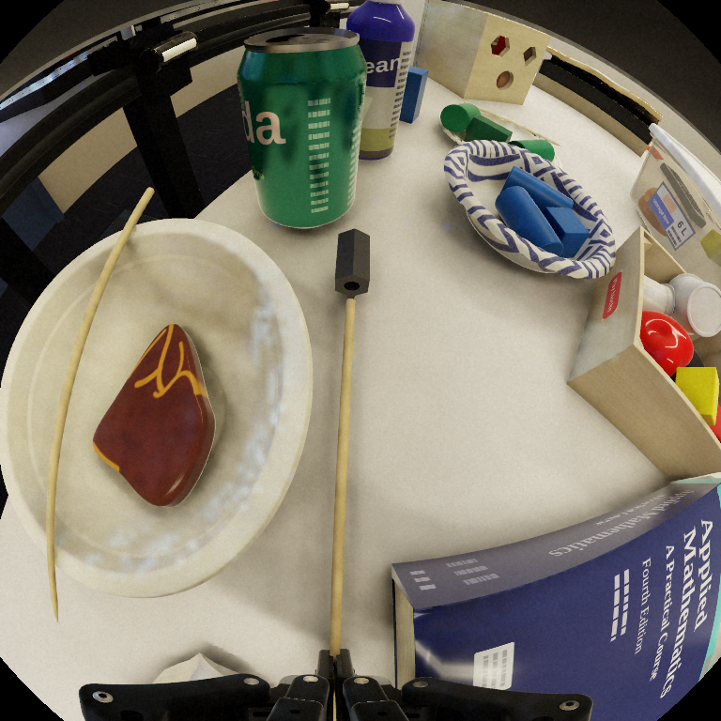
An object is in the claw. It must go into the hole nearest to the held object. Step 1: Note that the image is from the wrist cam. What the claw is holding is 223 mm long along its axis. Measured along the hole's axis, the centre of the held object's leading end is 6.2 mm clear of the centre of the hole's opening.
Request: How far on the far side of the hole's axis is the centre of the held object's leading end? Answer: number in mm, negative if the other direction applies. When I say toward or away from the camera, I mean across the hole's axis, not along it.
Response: 3
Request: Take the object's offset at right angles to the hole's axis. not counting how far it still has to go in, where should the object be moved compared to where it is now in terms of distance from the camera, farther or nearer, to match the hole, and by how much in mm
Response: nearer, 3 mm
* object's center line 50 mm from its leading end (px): (345, 399)
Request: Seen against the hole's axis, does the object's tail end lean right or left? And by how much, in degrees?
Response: left, 1°
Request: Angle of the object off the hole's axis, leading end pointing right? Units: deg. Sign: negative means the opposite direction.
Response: 1
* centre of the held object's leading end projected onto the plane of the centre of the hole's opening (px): (351, 290)
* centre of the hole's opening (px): (351, 286)
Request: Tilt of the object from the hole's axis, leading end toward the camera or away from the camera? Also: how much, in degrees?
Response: 0°
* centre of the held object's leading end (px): (350, 300)
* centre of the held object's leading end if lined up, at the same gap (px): (351, 296)
